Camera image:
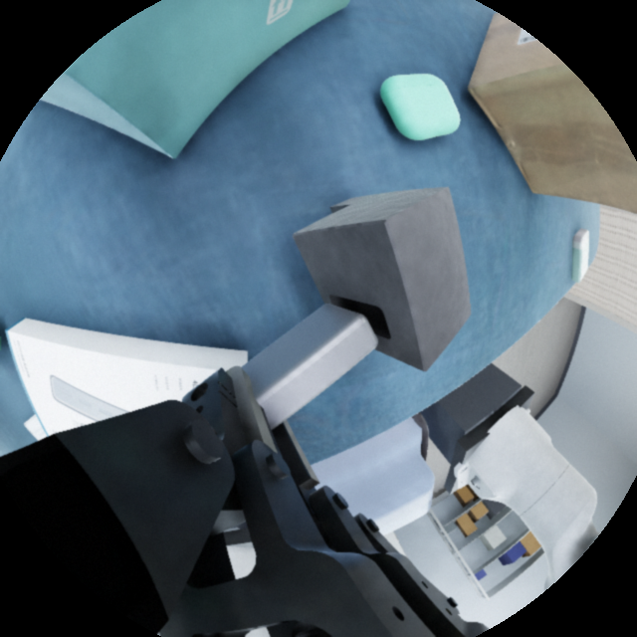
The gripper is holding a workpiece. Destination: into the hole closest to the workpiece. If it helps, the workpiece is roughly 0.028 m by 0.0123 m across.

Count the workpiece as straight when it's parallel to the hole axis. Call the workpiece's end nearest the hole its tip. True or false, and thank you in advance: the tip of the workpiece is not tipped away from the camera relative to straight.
True
